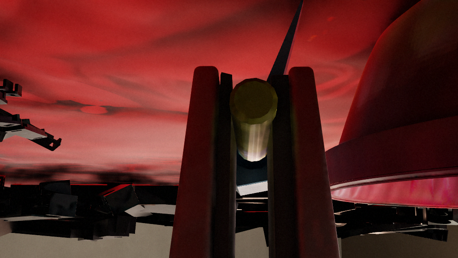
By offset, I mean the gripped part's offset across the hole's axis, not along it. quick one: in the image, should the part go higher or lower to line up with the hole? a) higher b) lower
a
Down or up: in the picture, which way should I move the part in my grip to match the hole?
up
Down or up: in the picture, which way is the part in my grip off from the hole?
down
